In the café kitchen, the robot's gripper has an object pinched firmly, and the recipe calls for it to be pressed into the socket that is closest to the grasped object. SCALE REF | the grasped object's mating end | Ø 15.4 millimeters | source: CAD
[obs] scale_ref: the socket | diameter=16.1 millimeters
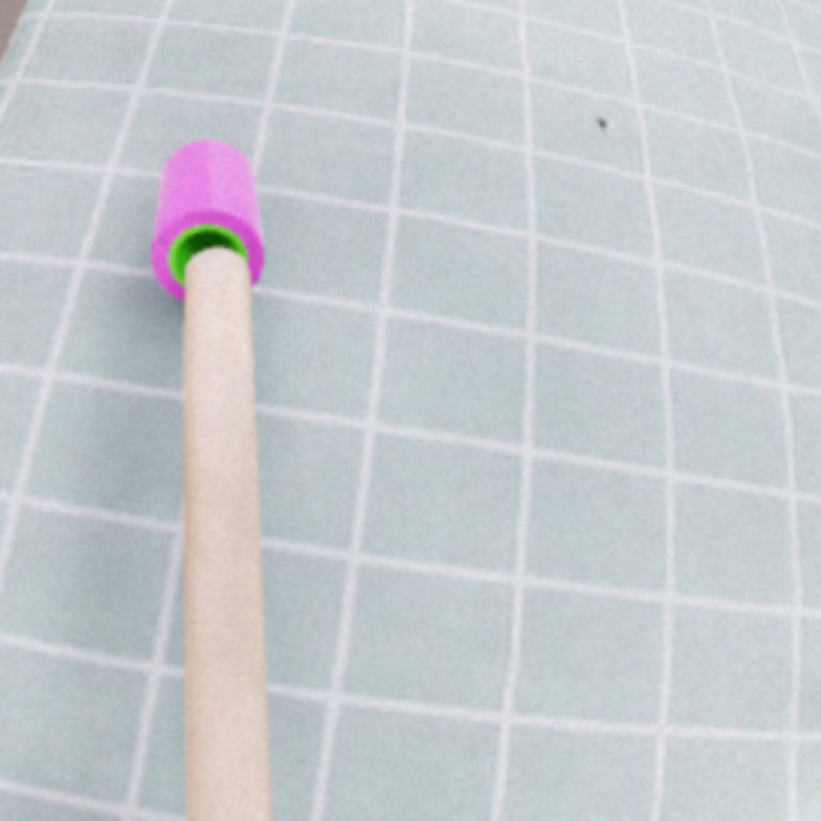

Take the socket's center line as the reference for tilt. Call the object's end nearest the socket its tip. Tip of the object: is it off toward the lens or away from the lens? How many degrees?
Toward the lens, 20°
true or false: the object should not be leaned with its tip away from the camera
false
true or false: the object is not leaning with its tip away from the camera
true
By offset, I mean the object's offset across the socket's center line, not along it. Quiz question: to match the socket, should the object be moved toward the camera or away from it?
Away from it
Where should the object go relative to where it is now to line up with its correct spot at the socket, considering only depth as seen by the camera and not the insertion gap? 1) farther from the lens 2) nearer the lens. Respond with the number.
1
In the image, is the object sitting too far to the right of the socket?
Yes
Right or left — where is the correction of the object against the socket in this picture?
Left
